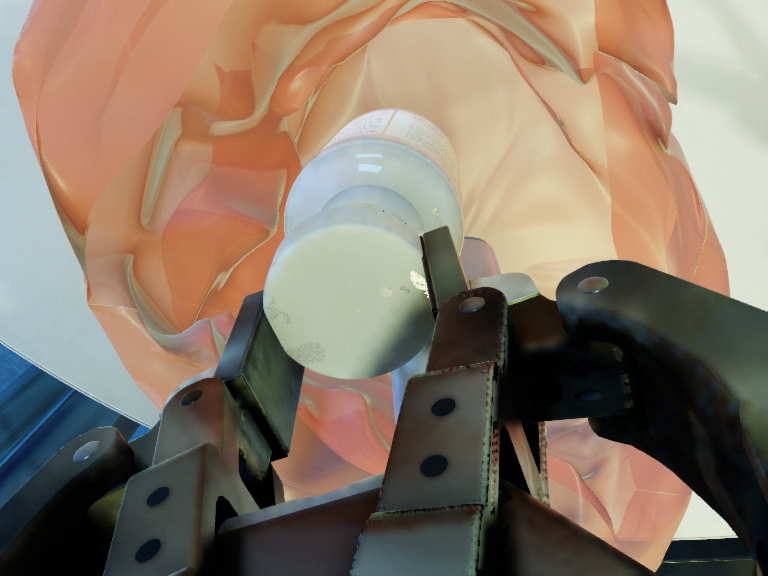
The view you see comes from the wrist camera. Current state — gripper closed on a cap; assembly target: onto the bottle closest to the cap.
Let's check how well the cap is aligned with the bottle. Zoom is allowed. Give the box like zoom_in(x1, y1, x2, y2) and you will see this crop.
zoom_in(210, 160, 450, 400)
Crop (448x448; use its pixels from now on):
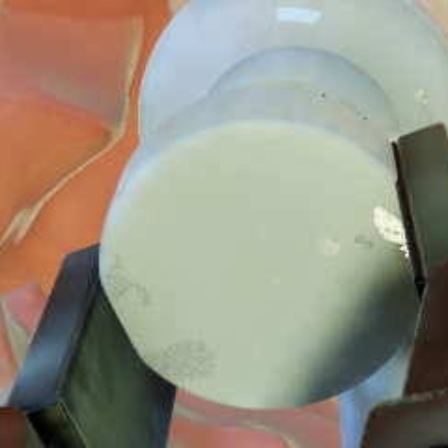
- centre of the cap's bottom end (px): (267, 233)
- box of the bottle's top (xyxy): [181, 81, 391, 278]
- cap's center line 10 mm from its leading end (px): (265, 270)
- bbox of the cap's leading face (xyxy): [113, 86, 421, 363]
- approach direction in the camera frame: [0.10, -0.41, 0.91]
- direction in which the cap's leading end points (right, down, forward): [-0.02, -0.45, 0.89]
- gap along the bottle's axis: 21.4 mm
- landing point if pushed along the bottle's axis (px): (289, 173)
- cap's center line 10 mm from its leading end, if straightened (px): (255, 267)
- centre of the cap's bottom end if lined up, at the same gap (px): (263, 244)

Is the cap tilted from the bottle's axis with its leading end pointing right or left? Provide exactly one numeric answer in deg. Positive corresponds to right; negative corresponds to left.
-7

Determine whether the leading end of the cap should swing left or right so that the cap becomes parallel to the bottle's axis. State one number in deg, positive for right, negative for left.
7

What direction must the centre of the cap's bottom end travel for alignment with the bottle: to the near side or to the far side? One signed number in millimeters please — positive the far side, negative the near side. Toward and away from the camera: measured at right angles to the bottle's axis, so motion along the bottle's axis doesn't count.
1.6

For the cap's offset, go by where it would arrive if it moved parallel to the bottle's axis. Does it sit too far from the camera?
No.
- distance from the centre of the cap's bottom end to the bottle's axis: 1.6 mm
